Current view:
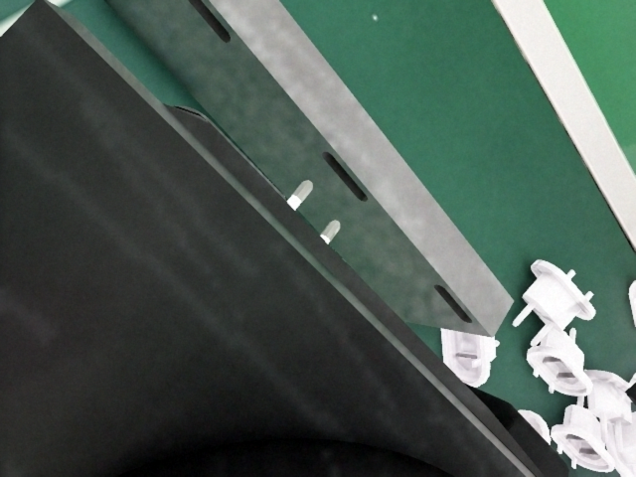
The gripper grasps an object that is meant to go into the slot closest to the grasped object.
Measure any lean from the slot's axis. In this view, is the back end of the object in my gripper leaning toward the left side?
No

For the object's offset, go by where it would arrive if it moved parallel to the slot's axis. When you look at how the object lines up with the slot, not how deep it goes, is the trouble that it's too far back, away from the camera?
No

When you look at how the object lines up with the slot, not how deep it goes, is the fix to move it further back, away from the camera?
Yes

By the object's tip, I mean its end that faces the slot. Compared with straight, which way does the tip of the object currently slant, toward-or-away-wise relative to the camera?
Away from the camera

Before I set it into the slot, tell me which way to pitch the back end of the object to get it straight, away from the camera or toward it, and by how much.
Away from the camera by 3°

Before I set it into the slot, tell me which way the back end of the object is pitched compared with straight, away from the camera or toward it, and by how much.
Toward the camera by 3°

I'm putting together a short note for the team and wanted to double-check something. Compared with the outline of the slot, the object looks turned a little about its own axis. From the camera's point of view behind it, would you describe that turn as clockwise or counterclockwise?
Clockwise

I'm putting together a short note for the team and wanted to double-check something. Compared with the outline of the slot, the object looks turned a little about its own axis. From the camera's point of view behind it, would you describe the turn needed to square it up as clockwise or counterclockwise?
Counterclockwise
